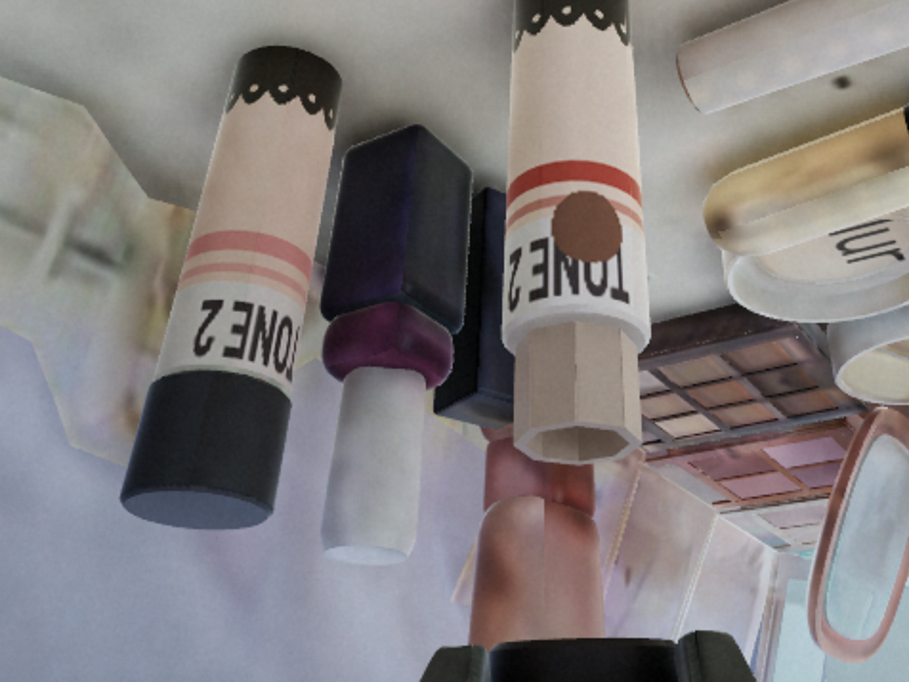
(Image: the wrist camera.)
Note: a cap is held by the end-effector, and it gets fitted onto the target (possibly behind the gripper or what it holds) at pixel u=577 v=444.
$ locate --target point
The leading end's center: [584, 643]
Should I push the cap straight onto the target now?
Not yet. Swing the cap's rear end 6° toward the viewer, pivoting on its leading end. Shift the cap 3 mm away from the viewer. Then slide it straight on.

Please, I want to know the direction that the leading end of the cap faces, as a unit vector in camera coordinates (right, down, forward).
[-0.02, -0.86, 0.51]

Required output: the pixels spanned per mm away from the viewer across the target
2.8

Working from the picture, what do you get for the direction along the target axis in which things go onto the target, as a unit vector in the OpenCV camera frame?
[0.00, -0.80, 0.60]

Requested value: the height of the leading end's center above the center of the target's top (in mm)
22 mm

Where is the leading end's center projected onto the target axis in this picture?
[580, 648]

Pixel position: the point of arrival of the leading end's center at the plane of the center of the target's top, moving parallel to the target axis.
[580, 435]

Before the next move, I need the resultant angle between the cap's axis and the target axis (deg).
6°
